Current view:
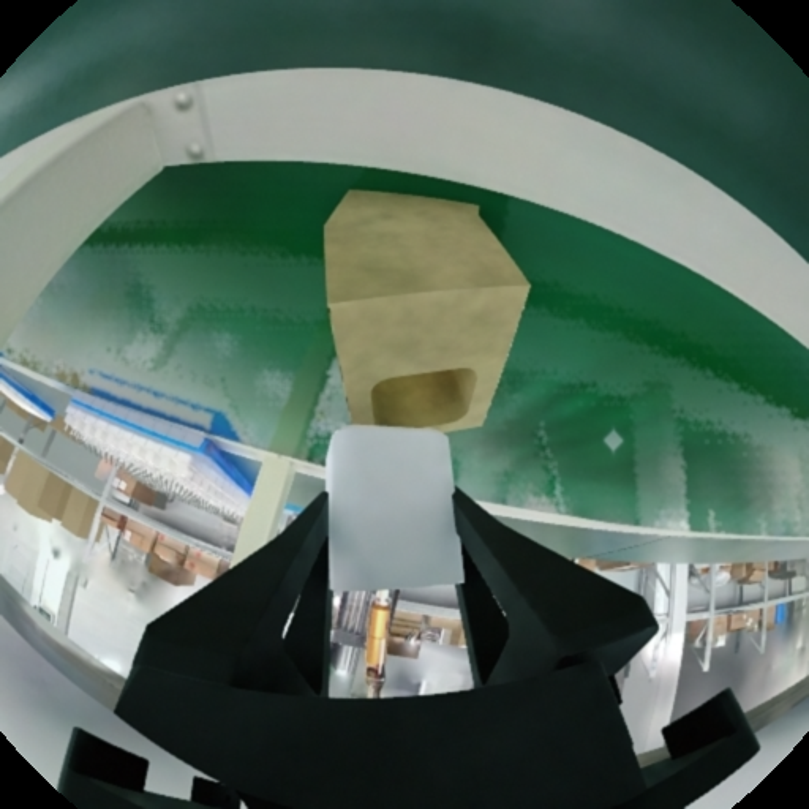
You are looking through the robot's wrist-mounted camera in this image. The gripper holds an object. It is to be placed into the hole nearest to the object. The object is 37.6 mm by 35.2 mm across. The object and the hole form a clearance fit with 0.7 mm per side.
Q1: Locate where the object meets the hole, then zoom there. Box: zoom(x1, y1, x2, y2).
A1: zoom(160, 290, 560, 690)
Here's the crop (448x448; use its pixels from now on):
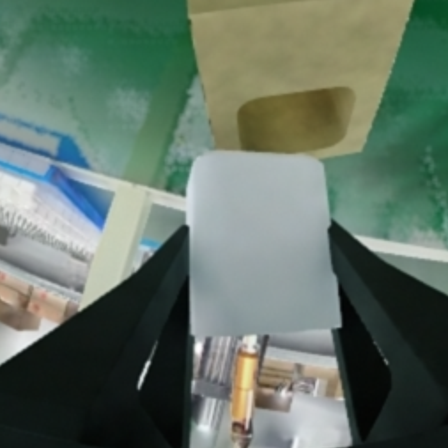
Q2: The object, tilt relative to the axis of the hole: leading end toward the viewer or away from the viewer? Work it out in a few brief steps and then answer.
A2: If it were straight, the object would be seen about 63° from end-on
It's seen about 69° from end-on
Its tail end leans 69 - 63 = 6° away from the viewer, so its leading end points toward the viewer
=> toward
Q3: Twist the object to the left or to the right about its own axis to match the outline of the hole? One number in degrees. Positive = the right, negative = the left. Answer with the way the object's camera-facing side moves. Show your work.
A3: Across its leading end, its midline runs from [191, 170] to [307, 176]
Matched to the hole, that would run from [191, 176] to [310, 170]
So it's rolled about 15° to the right
=> -15
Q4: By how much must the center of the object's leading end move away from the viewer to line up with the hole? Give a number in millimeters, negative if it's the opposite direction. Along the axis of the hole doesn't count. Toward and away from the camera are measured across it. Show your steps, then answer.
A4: Leading end at [251, 173], hole at [296, 126]
Gap along the axis ≈ 16.4 mm
Pushed straight in, it lands at [243, 129]
Its miss has a component of 8.2 px toward the viewer
Scale that way ≈ 1.66 px/mm
Offset = 8.2 / 1.66 = 4.9 mm
=> +4.9
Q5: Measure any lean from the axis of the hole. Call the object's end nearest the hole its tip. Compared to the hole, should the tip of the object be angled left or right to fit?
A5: Left.
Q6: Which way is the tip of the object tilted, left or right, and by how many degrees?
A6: Right, 8 degrees
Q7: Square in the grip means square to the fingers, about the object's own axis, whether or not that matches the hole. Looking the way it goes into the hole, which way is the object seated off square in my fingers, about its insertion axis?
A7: Clockwise
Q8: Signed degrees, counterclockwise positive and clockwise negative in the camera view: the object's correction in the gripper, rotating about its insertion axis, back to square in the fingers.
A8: 15°
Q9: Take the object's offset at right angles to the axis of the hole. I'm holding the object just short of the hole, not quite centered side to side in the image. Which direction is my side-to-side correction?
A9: Rightward.
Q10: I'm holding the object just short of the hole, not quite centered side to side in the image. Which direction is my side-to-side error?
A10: Leftward.
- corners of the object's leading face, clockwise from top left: [197, 146], [328, 153], [290, 193], [186, 189]
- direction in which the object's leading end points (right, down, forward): [-0.07, -0.88, 0.47]
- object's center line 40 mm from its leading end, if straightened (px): [276, 303]
